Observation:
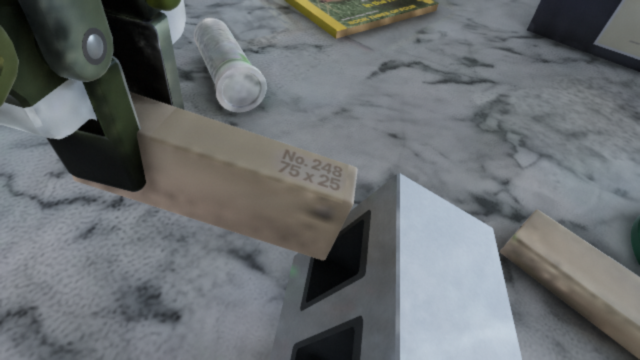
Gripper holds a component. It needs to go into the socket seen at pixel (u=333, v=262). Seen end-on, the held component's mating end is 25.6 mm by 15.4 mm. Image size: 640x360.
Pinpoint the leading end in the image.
[341, 215]
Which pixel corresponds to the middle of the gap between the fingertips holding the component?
[135, 153]
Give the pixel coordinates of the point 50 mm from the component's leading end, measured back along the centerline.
[167, 160]
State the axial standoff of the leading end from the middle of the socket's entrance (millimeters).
3.8 mm
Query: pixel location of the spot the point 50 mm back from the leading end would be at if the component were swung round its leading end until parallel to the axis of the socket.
[168, 127]
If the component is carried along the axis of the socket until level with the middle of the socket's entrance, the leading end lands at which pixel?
[352, 221]
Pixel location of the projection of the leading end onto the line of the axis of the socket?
[322, 257]
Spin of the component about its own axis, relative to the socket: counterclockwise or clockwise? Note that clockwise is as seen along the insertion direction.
counterclockwise
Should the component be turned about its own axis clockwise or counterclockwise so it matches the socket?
clockwise
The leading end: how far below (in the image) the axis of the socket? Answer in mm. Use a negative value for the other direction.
-12.6
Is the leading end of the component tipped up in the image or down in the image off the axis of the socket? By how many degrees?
up, 8°
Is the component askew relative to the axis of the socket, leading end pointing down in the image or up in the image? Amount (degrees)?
up, 8°
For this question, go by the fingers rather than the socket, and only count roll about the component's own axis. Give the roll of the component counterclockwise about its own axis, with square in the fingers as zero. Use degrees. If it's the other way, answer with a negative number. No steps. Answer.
8
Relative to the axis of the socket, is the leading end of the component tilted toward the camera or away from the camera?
toward
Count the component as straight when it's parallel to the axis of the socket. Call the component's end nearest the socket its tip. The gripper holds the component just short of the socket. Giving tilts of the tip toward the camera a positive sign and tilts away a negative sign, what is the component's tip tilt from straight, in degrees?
+14°
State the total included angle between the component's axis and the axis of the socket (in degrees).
16°
